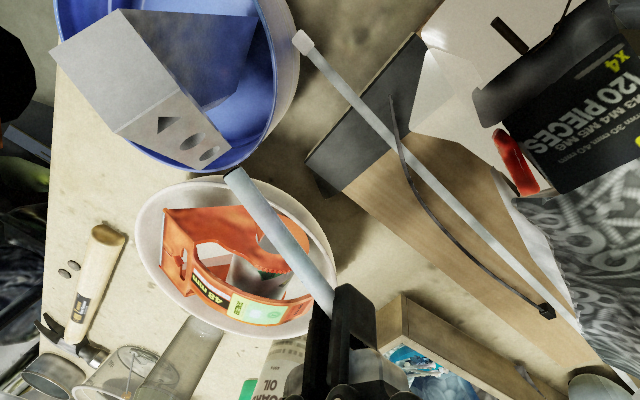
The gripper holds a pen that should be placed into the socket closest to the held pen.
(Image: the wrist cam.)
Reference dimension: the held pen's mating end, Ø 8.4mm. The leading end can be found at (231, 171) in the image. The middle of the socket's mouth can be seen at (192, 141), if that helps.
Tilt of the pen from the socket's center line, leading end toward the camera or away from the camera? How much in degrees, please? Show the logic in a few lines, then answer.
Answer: If it were straight, the pen would be seen about 78° from end-on
It's seen about 81° from end-on
Its rear end leans 81 - 78 = 3° away from the camera, so its leading end points toward the camera
=> Toward, 3°
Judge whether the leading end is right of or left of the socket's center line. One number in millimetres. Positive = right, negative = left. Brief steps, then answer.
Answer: Leading end at (231, 171), socket at (192, 141)
Gap along the axis ≈ 16.6 mm
Pushed straight in, it lands at (204, 136)
Its miss has a component of 12.1 px right
Scale that way ≈ 2.71 px/mm
Offset = 12.1 / 2.71 = 4.5 mm
=> 4.5
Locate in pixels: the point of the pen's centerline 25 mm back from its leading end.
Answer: (270, 222)
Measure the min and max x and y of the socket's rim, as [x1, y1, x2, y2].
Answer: [179, 132, 205, 150]
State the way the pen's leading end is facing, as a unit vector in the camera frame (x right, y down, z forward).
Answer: [-0.58, -0.81, -0.11]
